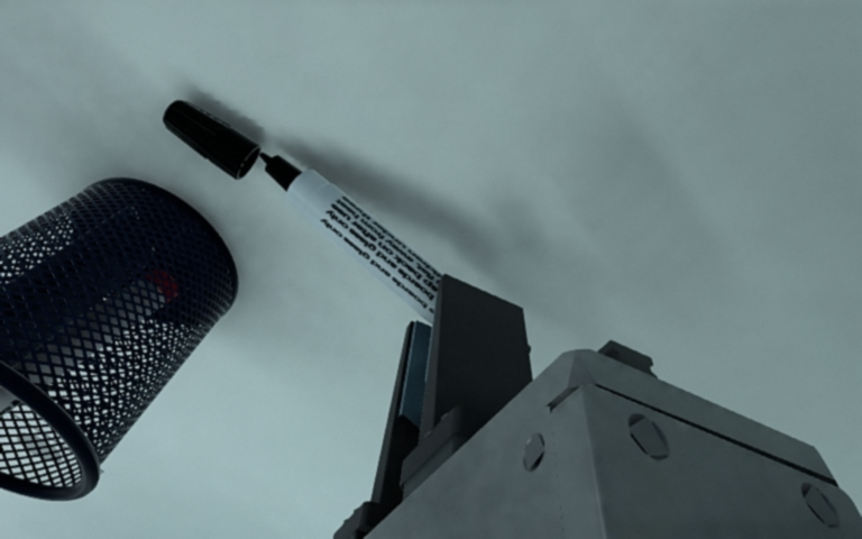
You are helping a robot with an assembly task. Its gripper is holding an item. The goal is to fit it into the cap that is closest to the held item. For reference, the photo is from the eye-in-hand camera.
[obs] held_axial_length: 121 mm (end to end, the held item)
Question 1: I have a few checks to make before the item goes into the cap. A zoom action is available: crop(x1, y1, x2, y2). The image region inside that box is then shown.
crop(200, 100, 320, 220)
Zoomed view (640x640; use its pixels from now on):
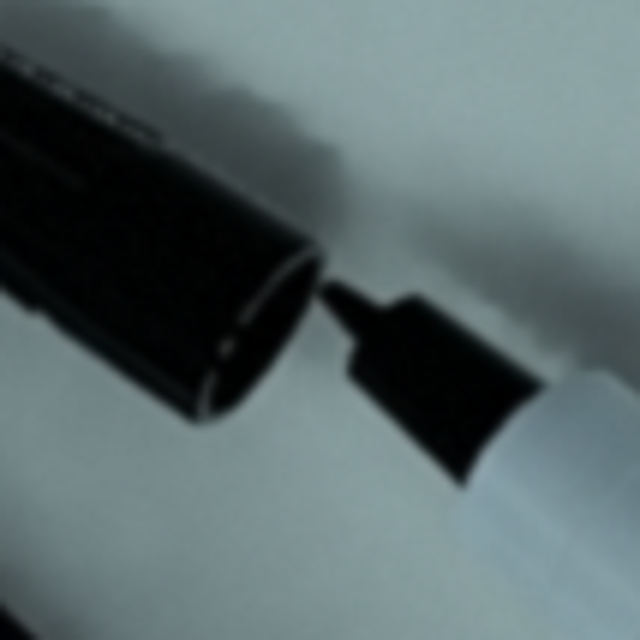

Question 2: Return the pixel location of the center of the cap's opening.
(263, 336)

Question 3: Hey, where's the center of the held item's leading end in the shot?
(328, 290)

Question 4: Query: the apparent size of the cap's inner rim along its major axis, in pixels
190 px

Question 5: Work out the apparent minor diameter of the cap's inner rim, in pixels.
46 px

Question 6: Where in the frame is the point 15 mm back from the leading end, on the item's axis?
(485, 419)

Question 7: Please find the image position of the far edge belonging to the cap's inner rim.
(283, 347)

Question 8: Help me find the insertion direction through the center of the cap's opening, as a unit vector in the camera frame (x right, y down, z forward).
[-0.82, -0.55, -0.18]

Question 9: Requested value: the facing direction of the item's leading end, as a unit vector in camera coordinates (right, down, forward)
[-0.77, -0.63, 0.12]

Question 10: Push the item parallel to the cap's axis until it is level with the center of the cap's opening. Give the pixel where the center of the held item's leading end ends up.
(293, 266)

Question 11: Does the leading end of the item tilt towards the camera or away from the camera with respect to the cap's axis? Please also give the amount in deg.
Away, 17°

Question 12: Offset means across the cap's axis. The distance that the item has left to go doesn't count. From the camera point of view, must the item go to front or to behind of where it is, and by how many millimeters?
To behind, 4.3 mm

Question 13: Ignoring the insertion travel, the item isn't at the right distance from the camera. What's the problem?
It's too close to the camera.

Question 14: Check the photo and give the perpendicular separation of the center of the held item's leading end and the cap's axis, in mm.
6.8 mm
